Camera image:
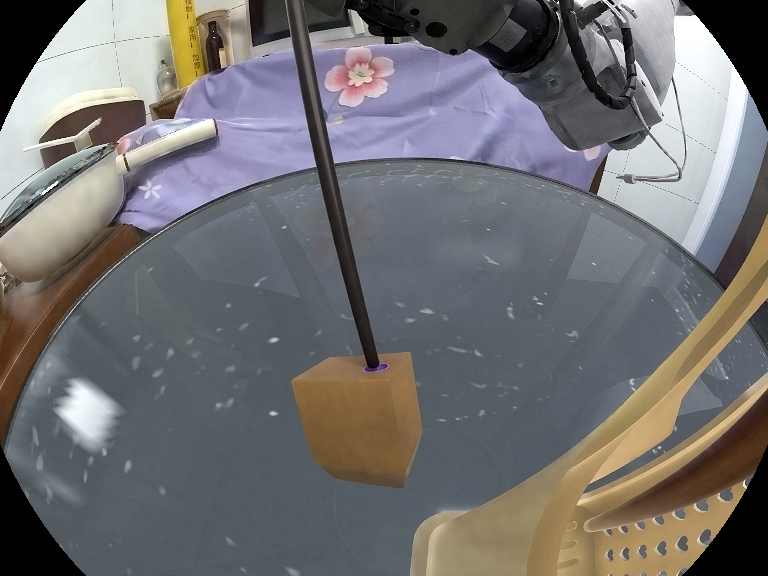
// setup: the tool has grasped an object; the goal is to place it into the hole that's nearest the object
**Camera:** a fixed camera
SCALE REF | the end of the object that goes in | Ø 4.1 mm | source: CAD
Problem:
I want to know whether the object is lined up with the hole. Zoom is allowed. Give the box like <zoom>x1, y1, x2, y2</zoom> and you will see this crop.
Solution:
<zoom>310, 290, 430, 410</zoom>
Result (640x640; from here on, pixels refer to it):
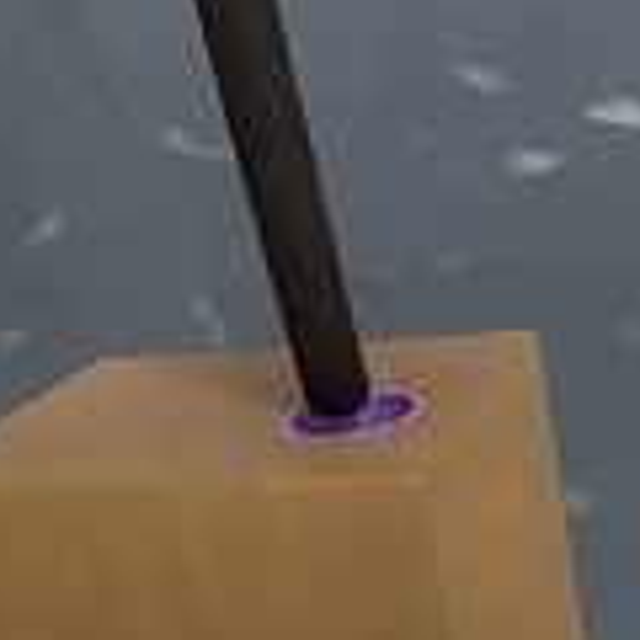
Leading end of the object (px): (342, 410)
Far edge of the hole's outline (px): (348, 396)
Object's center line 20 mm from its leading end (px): (247, 47)
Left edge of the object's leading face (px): (308, 419)
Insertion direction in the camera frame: [0.17, 0.99, 0.03]
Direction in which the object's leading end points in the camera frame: [0.24, 0.97, 0.07]
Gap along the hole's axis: 0 mm
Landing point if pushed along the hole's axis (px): (342, 412)
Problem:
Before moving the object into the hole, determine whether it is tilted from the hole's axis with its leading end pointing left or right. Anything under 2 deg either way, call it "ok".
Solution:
Right
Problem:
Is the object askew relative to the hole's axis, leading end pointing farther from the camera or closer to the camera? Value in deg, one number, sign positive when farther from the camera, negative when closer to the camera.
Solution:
2
